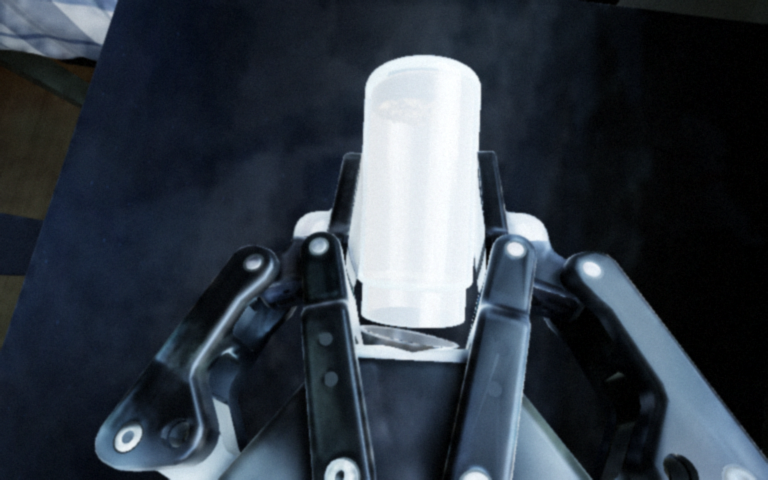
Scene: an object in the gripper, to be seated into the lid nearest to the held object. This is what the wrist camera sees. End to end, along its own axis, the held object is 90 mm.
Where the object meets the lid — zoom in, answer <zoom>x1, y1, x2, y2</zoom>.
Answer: <zoom>260, 40, 680, 460</zoom>
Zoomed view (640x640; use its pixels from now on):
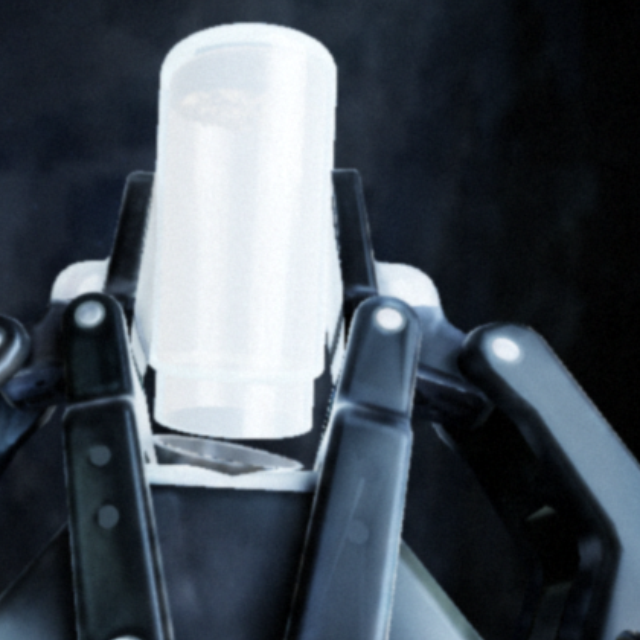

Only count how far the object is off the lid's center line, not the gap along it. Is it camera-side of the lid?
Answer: Yes.

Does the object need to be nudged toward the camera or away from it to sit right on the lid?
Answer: Away from it

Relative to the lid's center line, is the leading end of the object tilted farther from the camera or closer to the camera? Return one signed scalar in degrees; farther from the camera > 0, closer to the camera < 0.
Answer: 8.4
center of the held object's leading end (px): (232, 420)
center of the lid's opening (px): (226, 451)
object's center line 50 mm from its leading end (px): (240, 217)
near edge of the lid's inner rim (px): (224, 460)
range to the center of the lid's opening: 16.4 cm

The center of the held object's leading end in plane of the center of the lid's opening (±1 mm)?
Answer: no
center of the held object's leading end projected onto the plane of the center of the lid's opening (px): (225, 462)
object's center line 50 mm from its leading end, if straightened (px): (264, 226)
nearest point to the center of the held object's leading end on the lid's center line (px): (232, 415)
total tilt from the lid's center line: 10.9°
